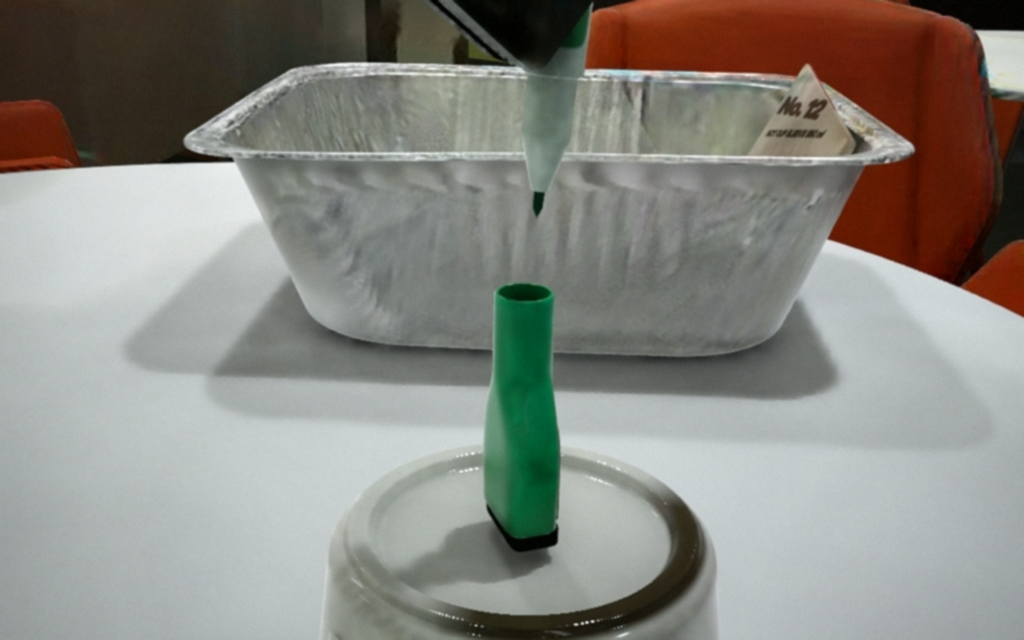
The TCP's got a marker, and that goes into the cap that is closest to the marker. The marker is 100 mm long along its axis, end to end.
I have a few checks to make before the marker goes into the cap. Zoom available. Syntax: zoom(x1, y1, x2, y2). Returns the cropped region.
zoom(380, 0, 710, 330)
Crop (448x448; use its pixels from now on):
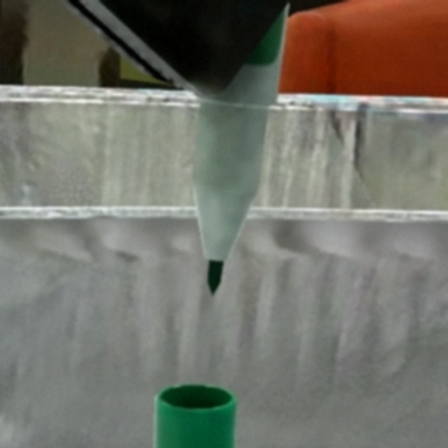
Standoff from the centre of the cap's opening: 13 mm
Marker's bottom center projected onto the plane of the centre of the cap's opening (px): (209, 395)
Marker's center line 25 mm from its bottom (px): (235, 98)
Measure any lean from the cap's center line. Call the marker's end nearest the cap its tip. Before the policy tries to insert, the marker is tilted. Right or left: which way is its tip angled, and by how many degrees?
Left, 5 degrees
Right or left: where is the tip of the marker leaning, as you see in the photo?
left
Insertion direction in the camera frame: [-0.02, 0.93, 0.35]
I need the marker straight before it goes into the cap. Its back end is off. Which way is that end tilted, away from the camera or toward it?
Away from the camera.
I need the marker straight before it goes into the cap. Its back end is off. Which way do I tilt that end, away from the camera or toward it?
Toward the camera.
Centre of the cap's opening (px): (196, 397)
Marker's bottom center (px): (212, 297)
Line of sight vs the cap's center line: 71 degrees
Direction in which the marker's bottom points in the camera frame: [-0.11, 0.94, 0.31]
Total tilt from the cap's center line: 5 degrees
